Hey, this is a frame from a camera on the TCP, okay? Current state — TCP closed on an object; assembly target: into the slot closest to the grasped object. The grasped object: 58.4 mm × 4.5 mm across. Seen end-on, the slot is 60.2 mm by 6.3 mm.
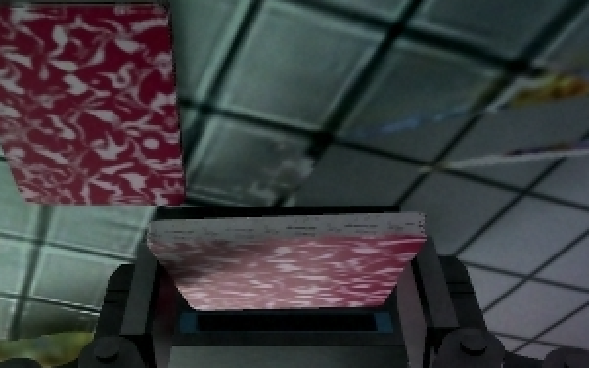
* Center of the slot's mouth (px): (285, 322)
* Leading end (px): (285, 301)
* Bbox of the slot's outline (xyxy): [195, 313, 377, 331]
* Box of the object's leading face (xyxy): [197, 291, 378, 310]
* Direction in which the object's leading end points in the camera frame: [0.07, 0.19, 0.98]
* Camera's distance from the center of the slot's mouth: 26.6 cm
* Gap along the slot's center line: 18.5 mm
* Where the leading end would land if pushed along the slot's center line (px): (284, 328)
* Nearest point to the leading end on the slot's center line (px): (286, 295)

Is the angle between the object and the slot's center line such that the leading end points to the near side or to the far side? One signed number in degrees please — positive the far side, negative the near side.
19

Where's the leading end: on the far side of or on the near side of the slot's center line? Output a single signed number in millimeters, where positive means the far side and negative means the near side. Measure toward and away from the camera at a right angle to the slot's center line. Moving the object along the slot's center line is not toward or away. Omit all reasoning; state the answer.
-2.2

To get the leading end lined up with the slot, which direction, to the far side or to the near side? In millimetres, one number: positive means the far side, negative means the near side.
2.2
